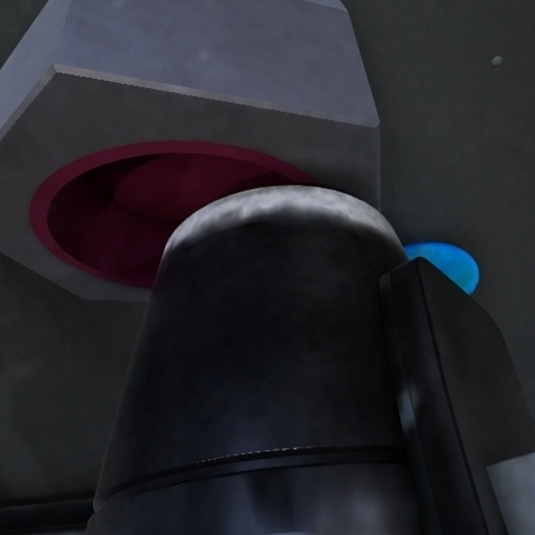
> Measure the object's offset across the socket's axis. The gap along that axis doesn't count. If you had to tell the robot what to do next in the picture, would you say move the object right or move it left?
I'd say move it left.

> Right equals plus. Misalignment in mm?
19.5 mm

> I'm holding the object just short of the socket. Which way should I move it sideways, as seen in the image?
Left.

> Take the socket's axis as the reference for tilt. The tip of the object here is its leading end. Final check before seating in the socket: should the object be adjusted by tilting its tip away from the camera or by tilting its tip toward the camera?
It should be adjusted by tilting its tip 10° toward the camera.

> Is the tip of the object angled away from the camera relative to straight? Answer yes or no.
yes

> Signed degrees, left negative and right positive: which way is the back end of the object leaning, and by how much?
-2°

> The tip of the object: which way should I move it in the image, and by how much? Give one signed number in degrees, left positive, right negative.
2°

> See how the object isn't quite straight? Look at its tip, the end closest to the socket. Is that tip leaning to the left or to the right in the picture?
Right
